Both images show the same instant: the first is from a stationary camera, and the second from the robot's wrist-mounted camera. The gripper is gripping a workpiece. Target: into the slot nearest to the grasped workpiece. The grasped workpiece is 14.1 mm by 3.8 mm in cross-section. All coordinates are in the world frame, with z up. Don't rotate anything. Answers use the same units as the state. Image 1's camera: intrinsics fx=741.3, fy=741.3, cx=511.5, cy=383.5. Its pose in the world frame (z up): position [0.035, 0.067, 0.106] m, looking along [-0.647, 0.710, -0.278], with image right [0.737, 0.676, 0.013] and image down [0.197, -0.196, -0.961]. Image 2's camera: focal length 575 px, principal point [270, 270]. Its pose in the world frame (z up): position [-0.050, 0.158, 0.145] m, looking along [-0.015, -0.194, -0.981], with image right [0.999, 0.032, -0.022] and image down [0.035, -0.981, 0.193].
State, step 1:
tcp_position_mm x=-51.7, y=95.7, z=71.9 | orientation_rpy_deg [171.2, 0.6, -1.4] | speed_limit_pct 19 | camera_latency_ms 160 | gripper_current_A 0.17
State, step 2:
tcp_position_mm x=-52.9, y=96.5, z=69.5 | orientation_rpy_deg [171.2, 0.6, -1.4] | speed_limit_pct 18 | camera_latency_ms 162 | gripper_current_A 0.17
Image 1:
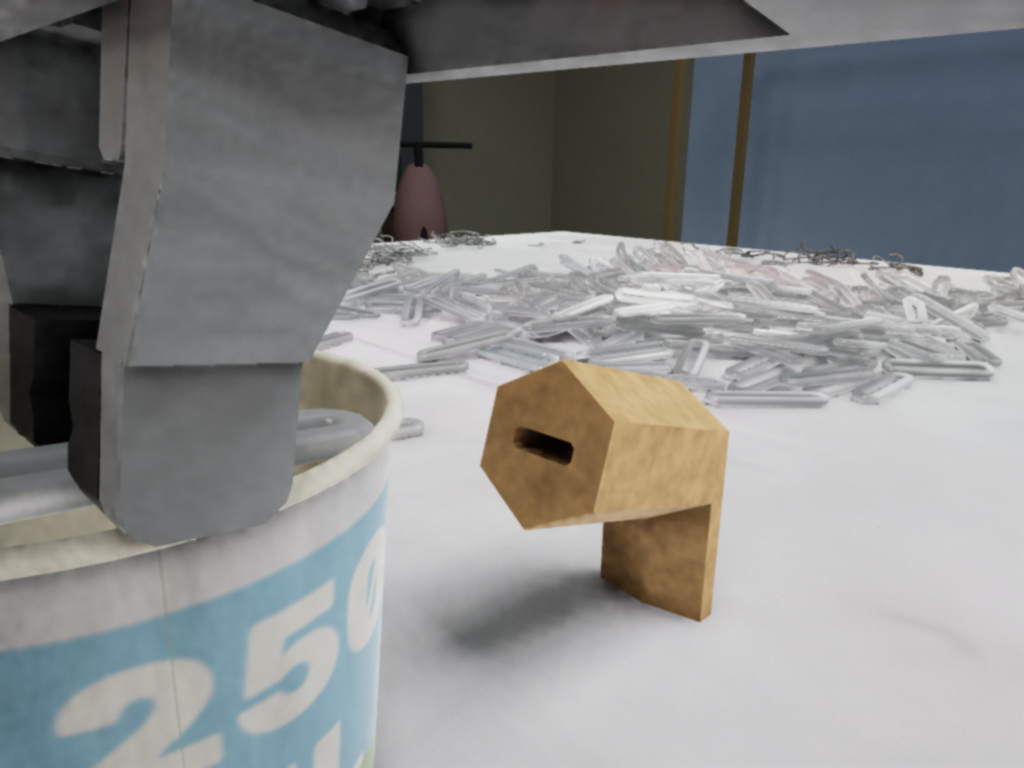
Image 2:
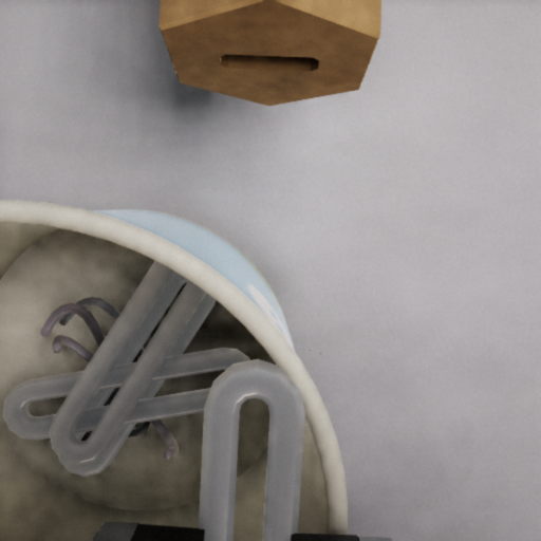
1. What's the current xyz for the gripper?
x=-52.9, y=96.5, z=69.5
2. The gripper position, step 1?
x=-51.7, y=95.7, z=71.9
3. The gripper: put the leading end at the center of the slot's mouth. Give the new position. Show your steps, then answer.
Now at x=-52.9, y=96.5, z=69.5
Move by x=0.0, y=41.9, z=-14.6
x: -52.9 + 0.0 = -52.9
y: 96.5 + 41.9 = 138.4
z: 69.5 - 14.6 = 54.9
Answer: x=-52.9, y=138.4, z=54.9
